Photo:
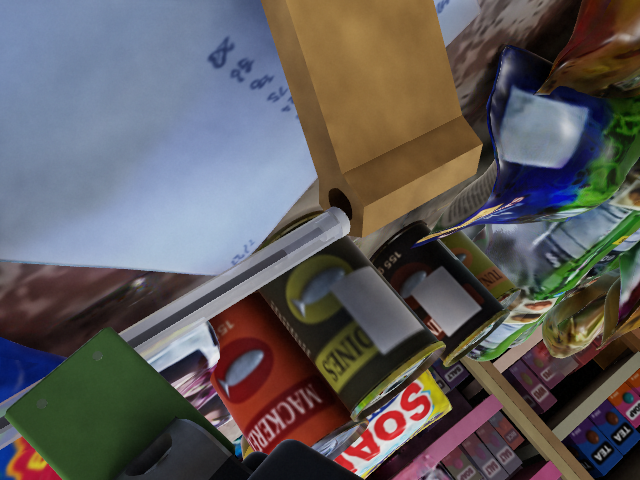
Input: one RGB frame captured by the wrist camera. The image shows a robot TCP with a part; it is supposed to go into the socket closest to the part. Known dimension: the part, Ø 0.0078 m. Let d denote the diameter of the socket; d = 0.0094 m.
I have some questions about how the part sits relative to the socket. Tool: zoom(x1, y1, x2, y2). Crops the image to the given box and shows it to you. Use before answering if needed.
zoom(250, 130, 410, 290)
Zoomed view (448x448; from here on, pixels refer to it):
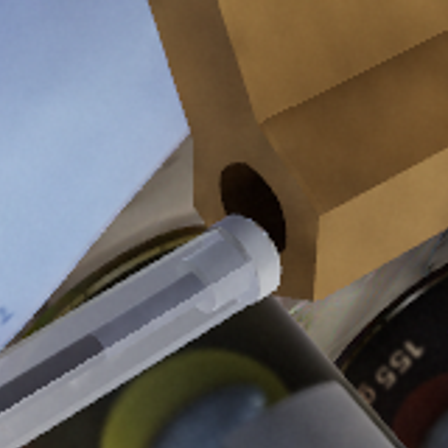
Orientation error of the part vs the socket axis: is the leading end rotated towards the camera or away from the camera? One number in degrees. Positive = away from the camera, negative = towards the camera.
-1
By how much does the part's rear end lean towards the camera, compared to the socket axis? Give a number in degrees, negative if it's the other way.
-1
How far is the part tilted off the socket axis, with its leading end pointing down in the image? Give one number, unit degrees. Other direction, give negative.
-3
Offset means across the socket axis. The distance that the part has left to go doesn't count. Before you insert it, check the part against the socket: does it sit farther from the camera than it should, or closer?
Closer
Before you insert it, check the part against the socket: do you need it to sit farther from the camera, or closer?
Farther
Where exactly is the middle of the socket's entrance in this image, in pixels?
(252, 210)
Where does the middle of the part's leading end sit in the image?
(256, 250)
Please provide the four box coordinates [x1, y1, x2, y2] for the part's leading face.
[227, 210, 286, 288]
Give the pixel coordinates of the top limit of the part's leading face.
(234, 212)
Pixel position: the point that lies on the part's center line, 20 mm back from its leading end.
(77, 358)
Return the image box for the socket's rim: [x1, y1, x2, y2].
[219, 162, 286, 257]
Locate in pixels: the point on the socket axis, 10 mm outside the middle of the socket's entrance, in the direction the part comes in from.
(165, 255)
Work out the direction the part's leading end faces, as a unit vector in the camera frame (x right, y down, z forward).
[0.76, -0.47, 0.44]
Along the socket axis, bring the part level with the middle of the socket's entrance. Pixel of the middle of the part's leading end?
(278, 238)
